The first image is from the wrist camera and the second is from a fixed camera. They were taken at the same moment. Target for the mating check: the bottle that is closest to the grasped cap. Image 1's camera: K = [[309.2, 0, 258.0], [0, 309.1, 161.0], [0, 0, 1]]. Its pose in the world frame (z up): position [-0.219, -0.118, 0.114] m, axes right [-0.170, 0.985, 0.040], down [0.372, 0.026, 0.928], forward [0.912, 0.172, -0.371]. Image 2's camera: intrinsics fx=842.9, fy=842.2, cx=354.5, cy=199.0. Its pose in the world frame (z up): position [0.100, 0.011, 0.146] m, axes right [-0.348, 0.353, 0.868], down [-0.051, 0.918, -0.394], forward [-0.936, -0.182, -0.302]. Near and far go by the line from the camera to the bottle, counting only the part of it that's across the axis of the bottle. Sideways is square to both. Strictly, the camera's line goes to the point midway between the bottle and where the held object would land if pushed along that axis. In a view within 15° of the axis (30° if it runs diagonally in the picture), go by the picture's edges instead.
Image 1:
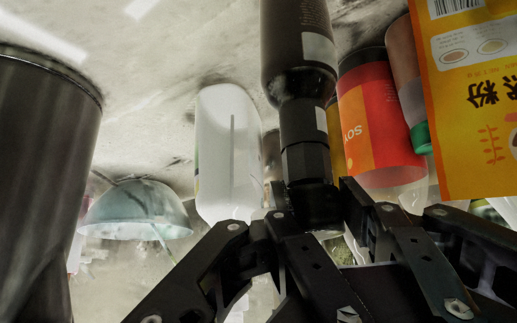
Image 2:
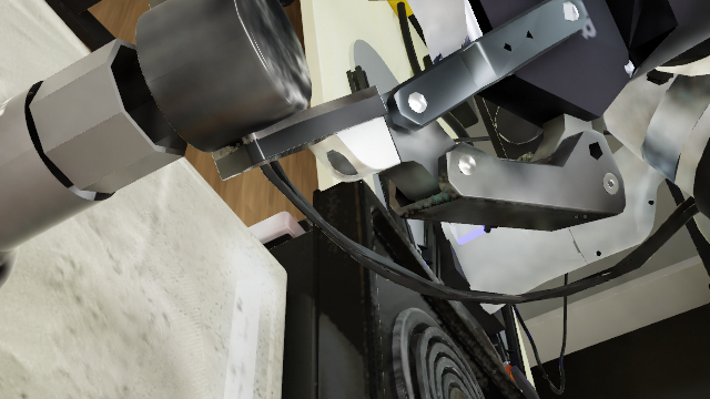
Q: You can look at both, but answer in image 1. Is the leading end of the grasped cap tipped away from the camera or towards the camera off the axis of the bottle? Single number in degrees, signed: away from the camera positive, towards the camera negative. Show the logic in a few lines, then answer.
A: If it were straight, the grasped cap would be seen about 75° from end-on
It's seen about 73° from end-on
Its rear end leans 75 - 73 = 2° towards the camera, so its leading end points away from the camera
So: +2

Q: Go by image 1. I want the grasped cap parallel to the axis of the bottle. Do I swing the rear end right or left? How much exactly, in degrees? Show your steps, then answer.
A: Leading end at [308, 193]
20 mm back along its center line: [314, 228]
If it were straight, that would be at [312, 228]
The difference has a component of 1.7 px right
At about 1.87 px/mm, that's 1.7 / 1.87 = 0.9 mm
Its rear end leans asin(0.9 / 20) = 3° that way, so its leading end points left
So: Left, 3 deg

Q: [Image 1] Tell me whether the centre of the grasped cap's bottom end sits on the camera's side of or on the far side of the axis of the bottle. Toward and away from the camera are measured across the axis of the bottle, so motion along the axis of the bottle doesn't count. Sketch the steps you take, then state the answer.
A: Image 1: leading end at [308, 193], bottle at [308, 184]
Image 2: leading end at [181, 82], bottle at [151, 97]
Let g be the gap along the axis, d the offset away from image 1's camera, and s the offset to the right in image 1
s ≈ -0.1 mm
In image 1 it looks 4.9 mm out along the axis: 0.96 g + 0.29 d = 4.9
In image 2 it looks 7.2 mm out along the axis: 0.89 g - 0.45 d - 0.03 s = 7.2
Solving: g = 6.2 mm, d = -3.7 mm
So: Camera's side

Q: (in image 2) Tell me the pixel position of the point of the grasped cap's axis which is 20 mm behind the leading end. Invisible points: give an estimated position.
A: [260, 45]

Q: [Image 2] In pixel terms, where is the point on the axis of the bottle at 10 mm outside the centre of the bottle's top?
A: [188, 77]

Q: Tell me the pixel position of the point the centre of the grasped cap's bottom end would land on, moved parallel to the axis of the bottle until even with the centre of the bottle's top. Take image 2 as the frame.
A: [158, 95]

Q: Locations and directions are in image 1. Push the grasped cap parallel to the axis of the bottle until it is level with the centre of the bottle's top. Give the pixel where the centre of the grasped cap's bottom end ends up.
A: [307, 182]
